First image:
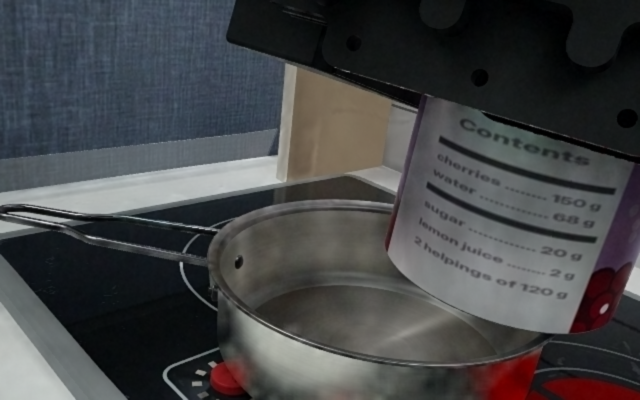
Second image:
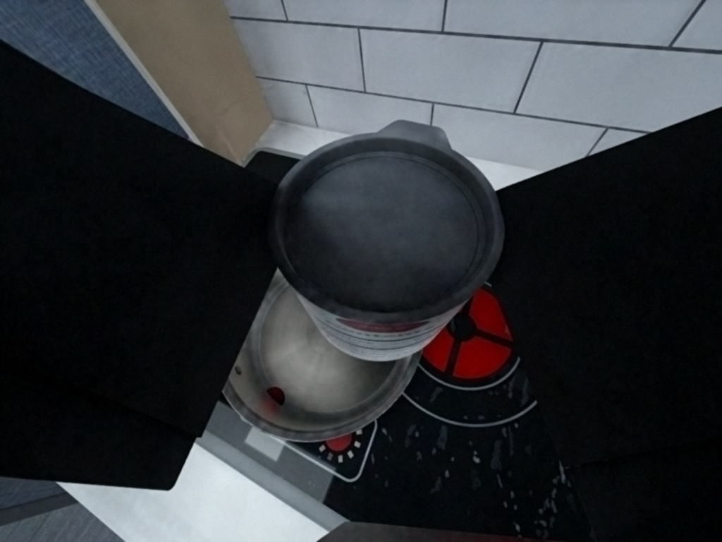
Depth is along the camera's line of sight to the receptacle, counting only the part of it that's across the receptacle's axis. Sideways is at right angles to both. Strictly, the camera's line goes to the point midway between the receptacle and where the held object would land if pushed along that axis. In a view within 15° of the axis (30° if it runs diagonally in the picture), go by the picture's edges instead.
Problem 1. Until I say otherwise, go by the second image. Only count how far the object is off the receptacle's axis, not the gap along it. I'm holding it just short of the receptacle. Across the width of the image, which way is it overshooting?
To the right.
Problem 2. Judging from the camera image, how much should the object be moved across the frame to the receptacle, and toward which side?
30.8 mm toward the left
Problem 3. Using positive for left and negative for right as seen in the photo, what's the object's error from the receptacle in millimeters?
-30.8 mm
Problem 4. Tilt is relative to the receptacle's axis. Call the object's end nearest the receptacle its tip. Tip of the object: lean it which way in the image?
Right
